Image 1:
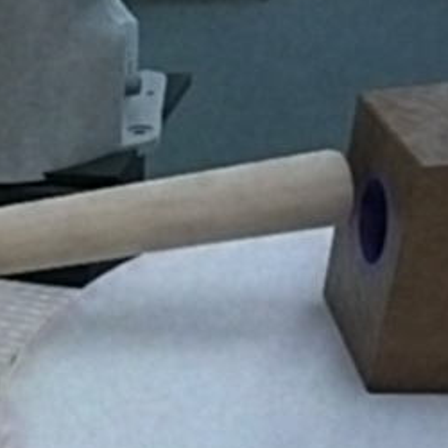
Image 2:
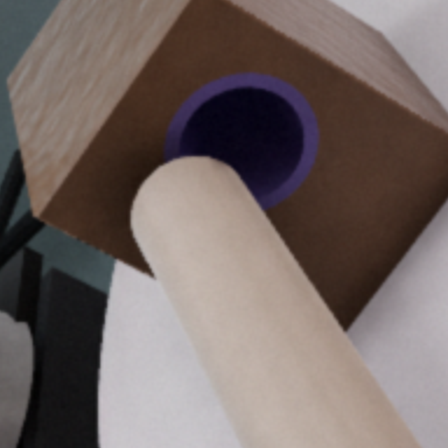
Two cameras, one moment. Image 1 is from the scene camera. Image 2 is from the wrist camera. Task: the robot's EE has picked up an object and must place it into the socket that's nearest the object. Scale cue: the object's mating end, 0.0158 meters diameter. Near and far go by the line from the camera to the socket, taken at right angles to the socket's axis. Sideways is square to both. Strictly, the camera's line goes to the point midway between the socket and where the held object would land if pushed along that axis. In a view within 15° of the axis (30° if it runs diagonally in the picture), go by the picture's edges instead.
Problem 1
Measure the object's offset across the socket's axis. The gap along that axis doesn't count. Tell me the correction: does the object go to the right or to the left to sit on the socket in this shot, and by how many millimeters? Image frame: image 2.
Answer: To the right, 10.0 millimeters
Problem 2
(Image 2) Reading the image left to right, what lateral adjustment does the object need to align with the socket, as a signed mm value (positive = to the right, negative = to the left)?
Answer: +10.0 mm
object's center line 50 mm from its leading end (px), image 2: [324, 441]
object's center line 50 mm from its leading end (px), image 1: [83, 227]
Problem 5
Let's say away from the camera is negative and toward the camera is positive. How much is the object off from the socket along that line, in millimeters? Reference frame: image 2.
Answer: -2.6 mm
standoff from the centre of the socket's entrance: 3.0 mm
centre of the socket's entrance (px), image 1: [372, 221]
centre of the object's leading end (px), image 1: [344, 186]
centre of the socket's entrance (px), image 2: [242, 145]
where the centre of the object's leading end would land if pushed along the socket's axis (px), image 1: [361, 185]
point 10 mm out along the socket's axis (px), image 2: [259, 180]
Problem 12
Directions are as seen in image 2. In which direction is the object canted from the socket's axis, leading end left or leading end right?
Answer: left
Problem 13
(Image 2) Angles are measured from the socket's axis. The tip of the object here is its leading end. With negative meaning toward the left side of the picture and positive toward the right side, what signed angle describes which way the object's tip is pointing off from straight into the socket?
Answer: -5°
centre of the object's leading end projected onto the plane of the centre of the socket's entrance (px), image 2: [180, 192]
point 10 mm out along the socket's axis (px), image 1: [312, 224]
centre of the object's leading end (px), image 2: [184, 202]
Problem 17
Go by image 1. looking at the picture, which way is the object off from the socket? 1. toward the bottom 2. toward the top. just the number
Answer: 2
